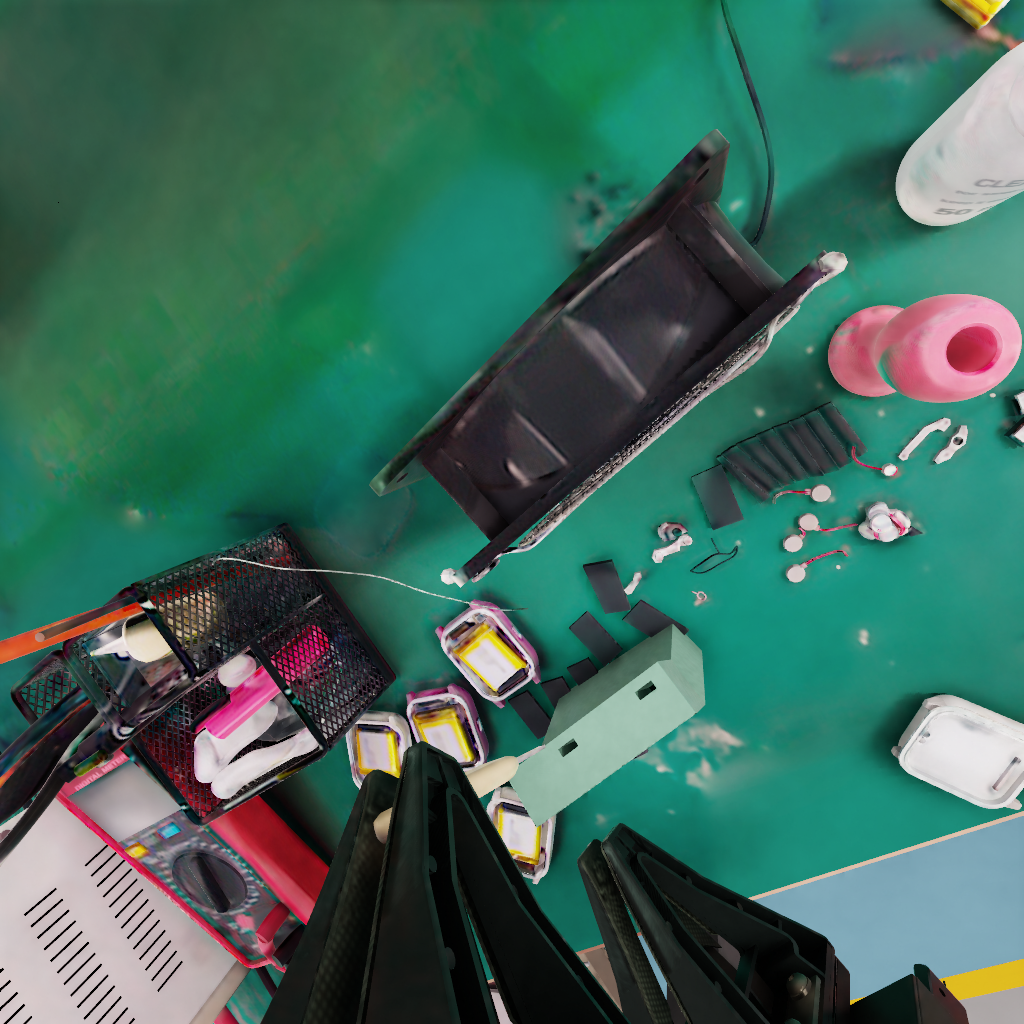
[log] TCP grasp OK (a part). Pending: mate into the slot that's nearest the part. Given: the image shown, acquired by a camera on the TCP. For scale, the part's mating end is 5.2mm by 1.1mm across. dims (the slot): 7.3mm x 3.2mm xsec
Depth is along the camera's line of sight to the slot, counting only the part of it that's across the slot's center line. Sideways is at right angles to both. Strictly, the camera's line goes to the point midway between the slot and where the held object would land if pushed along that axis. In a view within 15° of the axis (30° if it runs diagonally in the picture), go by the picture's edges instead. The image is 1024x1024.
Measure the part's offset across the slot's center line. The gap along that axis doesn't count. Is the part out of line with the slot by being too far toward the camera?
No
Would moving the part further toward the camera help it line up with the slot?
Yes
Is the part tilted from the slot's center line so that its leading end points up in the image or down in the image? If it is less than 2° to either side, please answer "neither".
neither
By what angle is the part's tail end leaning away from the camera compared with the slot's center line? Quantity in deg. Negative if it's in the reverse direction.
-1.0
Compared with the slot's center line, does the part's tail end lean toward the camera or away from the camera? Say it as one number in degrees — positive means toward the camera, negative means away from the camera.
+1.0
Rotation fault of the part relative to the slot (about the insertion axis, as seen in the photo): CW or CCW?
CW
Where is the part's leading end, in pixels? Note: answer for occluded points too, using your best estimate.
[541, 747]
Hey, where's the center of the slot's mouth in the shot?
[568, 747]
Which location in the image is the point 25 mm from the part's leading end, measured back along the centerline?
[516, 760]
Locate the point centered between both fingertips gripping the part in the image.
[406, 776]
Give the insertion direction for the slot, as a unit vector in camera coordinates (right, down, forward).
[0.38, 0.20, 0.90]
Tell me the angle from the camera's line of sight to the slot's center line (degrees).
19.2°
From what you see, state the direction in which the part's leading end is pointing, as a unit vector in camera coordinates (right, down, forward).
[0.35, 0.19, 0.91]
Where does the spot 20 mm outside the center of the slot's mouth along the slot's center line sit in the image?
[550, 756]
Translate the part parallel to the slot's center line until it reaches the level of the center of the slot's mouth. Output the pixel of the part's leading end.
[553, 741]
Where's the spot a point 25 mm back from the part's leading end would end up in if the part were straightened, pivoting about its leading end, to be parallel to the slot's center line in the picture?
[514, 759]
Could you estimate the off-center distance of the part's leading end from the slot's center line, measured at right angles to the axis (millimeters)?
5.7 mm
